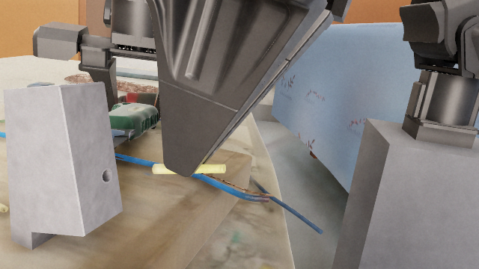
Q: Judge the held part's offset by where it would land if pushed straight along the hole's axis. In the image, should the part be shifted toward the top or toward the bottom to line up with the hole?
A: Toward the bottom
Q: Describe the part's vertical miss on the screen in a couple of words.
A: Too far up
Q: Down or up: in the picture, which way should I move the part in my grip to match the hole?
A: down
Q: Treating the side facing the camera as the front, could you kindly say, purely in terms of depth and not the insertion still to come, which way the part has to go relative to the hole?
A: Toward the front
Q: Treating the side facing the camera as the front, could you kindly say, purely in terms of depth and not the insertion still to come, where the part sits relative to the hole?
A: Behind it
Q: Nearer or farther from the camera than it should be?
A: farther
